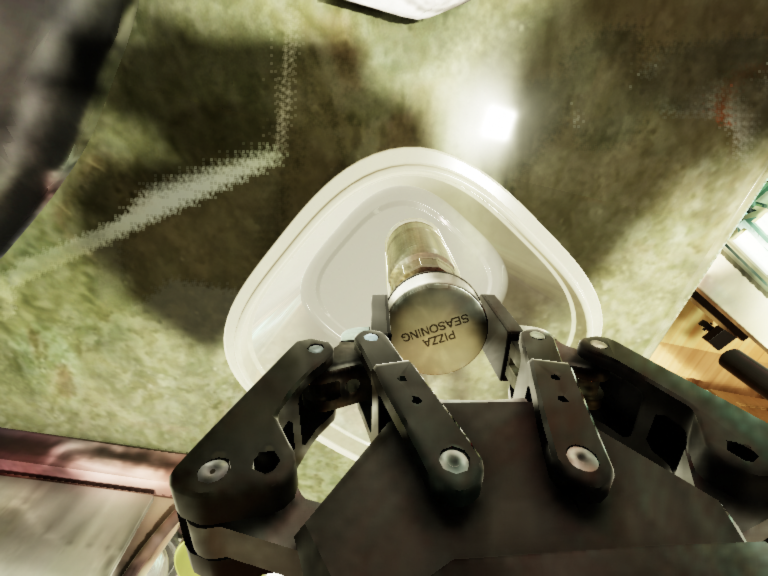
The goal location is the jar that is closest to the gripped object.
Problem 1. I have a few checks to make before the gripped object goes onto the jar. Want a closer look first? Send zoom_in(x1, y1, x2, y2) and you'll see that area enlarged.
zoom_in(350, 220, 530, 400)
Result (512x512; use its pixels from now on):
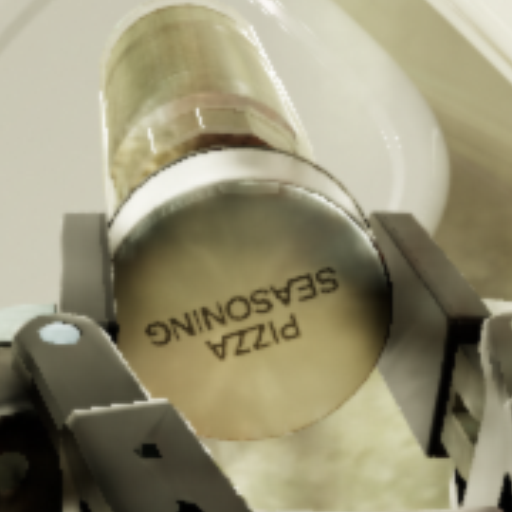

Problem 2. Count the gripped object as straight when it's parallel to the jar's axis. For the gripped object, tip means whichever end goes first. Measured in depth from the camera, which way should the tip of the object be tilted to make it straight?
Toward the camera

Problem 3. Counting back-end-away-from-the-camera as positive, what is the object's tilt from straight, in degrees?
-6 degrees
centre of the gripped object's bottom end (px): (235, 276)
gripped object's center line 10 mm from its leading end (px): (242, 303)
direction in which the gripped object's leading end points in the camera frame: [0.02, -0.34, 0.94]
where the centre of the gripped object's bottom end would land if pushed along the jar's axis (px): (217, 208)
